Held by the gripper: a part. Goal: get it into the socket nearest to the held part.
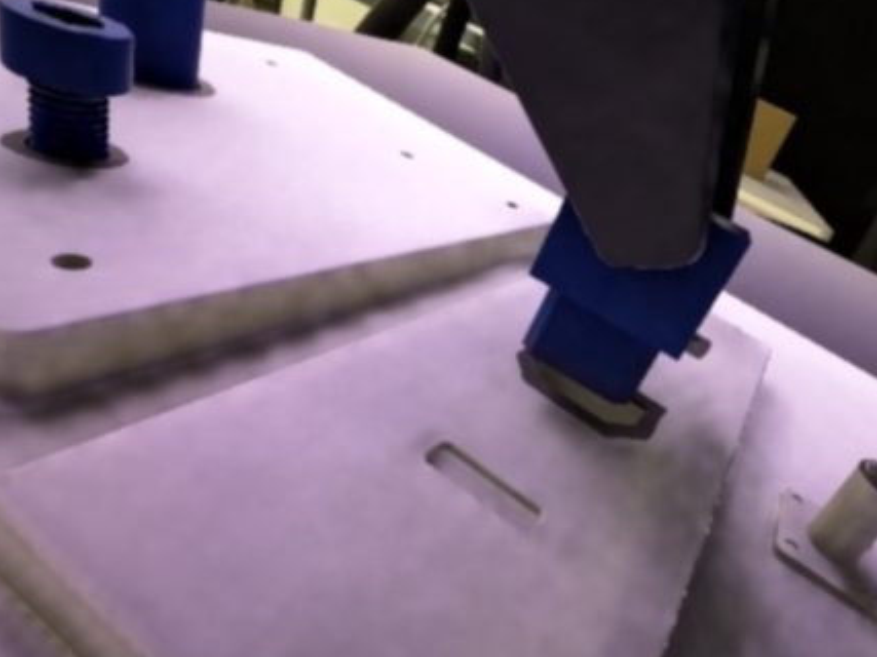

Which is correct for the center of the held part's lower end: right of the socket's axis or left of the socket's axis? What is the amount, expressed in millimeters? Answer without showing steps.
2.5 mm left
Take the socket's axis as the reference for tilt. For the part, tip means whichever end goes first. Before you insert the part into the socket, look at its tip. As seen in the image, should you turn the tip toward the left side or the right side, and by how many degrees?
The right side, 3 degrees
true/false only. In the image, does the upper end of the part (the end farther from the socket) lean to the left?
false
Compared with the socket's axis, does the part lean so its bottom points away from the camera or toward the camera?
Toward
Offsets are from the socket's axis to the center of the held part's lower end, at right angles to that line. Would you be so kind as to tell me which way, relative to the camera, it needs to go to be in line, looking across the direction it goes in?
Away from the camera
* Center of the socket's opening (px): [588, 388]
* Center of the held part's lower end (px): [578, 368]
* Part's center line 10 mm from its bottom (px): [611, 308]
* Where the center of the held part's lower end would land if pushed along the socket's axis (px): [562, 402]
